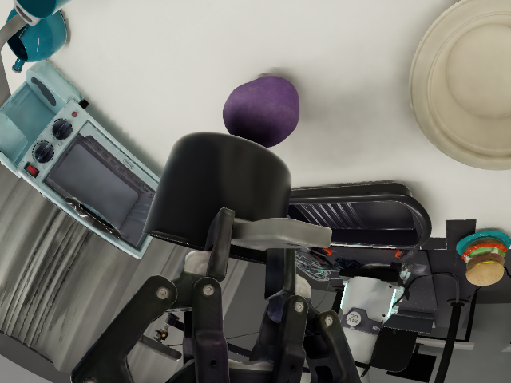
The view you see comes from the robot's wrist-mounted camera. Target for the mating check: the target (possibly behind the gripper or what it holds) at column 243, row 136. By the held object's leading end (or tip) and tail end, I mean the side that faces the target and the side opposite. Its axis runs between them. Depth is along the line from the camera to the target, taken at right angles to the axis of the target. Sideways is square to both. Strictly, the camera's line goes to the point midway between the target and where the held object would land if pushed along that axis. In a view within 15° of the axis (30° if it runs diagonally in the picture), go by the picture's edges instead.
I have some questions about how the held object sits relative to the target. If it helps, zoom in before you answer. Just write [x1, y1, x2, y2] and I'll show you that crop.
[150, 70, 310, 230]
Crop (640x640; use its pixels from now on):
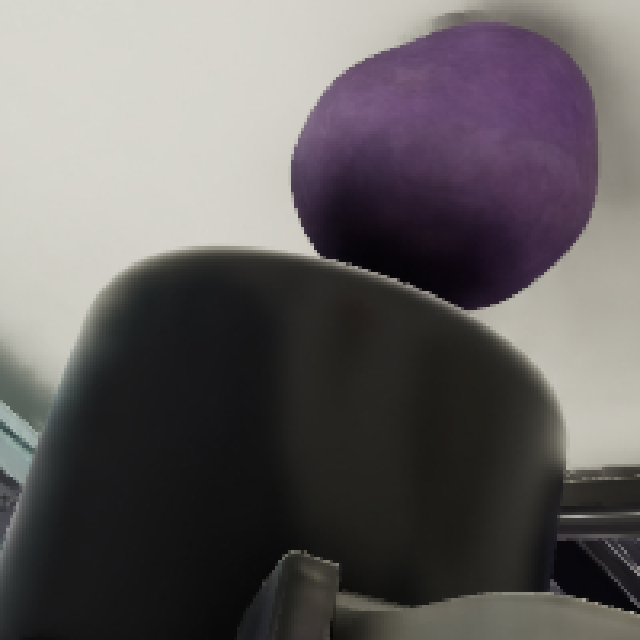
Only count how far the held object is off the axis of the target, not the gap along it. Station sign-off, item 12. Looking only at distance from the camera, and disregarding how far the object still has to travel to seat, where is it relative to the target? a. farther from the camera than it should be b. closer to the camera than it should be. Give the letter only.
a
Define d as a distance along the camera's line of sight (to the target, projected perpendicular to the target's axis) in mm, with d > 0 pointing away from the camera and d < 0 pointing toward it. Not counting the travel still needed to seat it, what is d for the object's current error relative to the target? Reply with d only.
4.1
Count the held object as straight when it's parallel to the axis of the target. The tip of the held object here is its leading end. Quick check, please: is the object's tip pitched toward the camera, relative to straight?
Yes
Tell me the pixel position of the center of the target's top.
[373, 265]
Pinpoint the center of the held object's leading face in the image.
[334, 347]
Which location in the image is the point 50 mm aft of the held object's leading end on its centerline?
[271, 567]
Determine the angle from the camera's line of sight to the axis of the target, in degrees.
55°
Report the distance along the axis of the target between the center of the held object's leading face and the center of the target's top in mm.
21.1 mm
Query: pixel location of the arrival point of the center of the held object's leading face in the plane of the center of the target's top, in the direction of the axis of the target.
[374, 278]
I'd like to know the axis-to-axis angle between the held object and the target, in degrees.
16°
